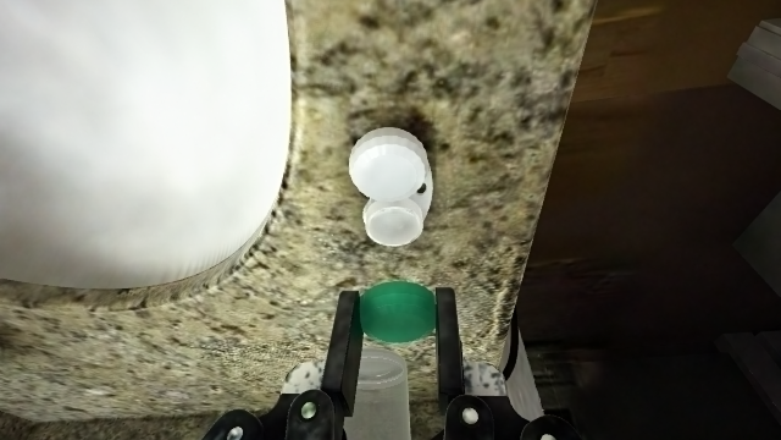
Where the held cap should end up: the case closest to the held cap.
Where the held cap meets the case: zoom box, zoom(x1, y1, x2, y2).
zoom(270, 160, 480, 370)
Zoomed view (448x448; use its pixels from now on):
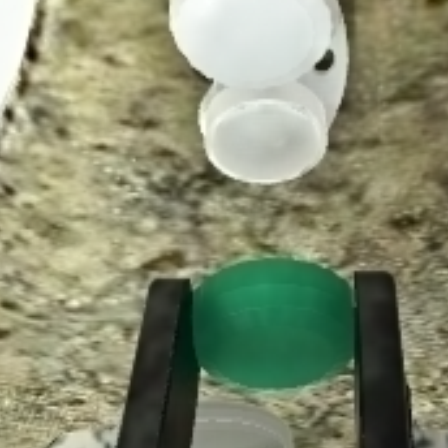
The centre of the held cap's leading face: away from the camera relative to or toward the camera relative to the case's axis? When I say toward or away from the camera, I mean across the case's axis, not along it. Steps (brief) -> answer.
Leading end at (273, 309), case at (266, 144)
Gap along the axis ≈ 37.7 mm
Pushed straight on, it lands at (267, 158)
Its miss has a component of 14.0 px away from the camera
Scale that way ≈ 3.05 px/mm
Offset = 14.0 / 3.05 = 4.6 mm
Answer: away
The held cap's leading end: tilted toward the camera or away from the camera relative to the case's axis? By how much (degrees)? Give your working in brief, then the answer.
If it were straight, the held cap would be seen about 60° from end-on
It's seen about 56° from end-on
Its back end leans 60 - 56 = 4° toward the camera, so its leading end points away from the camera
Answer: 4 deg away
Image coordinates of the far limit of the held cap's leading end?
(274, 354)
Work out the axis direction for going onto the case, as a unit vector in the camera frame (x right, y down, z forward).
[-0.02, -0.72, 0.70]
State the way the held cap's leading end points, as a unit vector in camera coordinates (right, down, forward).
[-0.01, -0.68, 0.74]
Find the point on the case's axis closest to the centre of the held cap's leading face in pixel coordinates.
(271, 296)
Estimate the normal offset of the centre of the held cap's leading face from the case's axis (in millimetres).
4.6
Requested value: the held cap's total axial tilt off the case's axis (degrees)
3
